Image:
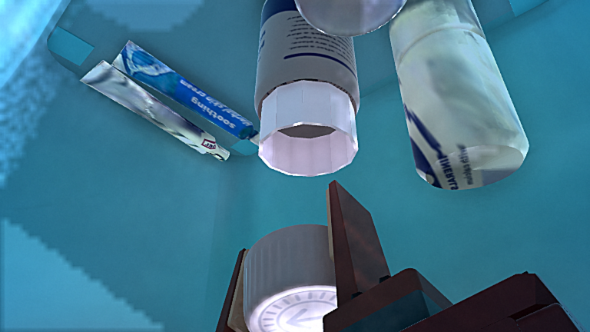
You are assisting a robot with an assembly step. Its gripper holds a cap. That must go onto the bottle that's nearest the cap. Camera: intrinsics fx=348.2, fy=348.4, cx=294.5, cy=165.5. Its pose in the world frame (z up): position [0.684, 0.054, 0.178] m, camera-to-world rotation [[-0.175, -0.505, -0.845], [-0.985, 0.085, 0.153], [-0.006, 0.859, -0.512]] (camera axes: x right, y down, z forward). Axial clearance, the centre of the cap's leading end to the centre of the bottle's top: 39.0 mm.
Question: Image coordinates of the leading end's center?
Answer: (302, 263)
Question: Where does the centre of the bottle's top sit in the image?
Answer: (307, 152)
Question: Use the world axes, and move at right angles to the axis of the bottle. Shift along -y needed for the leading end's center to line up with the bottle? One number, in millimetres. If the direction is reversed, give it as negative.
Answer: 5.9
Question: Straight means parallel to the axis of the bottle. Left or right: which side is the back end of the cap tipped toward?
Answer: Right
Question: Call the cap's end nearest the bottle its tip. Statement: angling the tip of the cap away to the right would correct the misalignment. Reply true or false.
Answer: true
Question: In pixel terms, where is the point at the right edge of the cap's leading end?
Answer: (358, 257)
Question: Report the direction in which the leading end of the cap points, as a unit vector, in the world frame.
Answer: [-0.34, 0.16, -0.93]
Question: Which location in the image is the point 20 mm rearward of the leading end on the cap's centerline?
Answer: (308, 309)
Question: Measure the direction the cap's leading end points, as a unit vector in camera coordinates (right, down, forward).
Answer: [-0.09, -0.61, 0.78]
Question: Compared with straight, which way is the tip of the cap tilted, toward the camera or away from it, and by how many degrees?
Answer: Away from the camera, 21°
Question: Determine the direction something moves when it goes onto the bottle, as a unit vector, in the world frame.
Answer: [0.00, 0.00, -1.00]
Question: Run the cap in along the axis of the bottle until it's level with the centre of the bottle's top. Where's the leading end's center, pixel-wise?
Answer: (301, 178)
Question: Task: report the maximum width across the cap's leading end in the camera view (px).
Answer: 116 px
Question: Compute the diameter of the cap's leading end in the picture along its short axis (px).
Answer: 70 px
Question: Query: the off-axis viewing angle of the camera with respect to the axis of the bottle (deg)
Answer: 57°
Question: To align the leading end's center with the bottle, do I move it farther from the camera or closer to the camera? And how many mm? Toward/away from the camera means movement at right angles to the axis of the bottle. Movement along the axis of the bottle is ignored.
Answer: Closer, 22.2 mm
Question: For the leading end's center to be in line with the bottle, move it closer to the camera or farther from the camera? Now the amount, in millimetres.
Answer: Closer, 22.2 mm
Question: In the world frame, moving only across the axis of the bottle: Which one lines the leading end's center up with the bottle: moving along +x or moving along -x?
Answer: +x
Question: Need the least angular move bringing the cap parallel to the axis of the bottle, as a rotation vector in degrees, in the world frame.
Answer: [-9, -20, 0]
